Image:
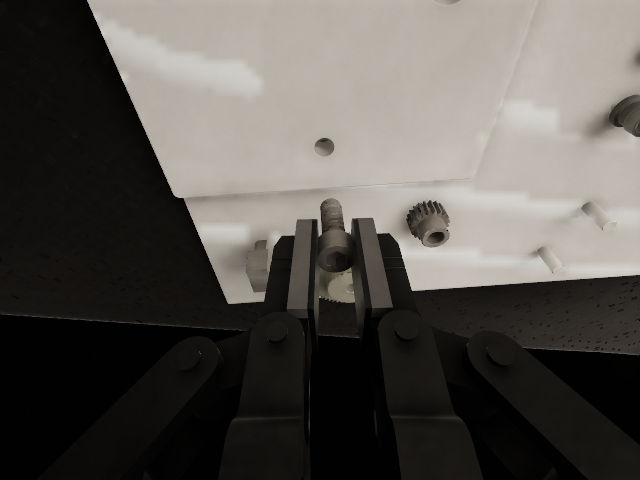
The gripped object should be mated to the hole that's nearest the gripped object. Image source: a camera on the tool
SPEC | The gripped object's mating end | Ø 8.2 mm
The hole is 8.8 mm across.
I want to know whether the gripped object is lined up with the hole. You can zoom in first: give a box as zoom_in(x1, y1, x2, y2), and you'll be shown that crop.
zoom_in(220, 110, 400, 290)
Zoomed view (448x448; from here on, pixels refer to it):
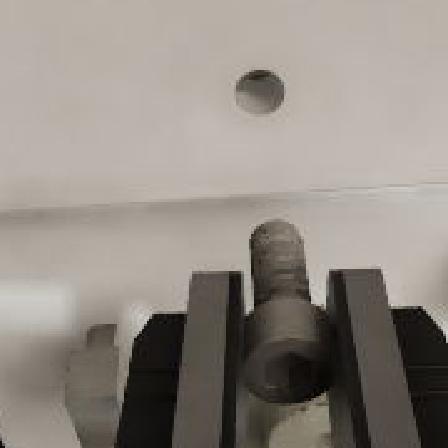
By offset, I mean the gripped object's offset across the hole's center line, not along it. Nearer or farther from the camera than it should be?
farther
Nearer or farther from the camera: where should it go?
nearer
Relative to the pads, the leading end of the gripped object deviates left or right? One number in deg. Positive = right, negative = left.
-2.5
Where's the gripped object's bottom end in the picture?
(275, 241)
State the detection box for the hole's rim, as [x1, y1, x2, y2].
[234, 70, 284, 116]
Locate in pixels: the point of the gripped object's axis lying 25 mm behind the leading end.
(288, 356)
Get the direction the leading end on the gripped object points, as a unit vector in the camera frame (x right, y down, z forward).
[-0.04, -0.69, 0.73]
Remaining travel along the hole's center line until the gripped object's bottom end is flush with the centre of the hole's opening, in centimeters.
3.4 cm
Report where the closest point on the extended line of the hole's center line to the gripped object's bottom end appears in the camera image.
(275, 206)
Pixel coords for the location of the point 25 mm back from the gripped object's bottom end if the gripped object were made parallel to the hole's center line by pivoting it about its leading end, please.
(291, 358)
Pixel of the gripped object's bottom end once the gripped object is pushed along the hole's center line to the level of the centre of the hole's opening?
(260, 126)
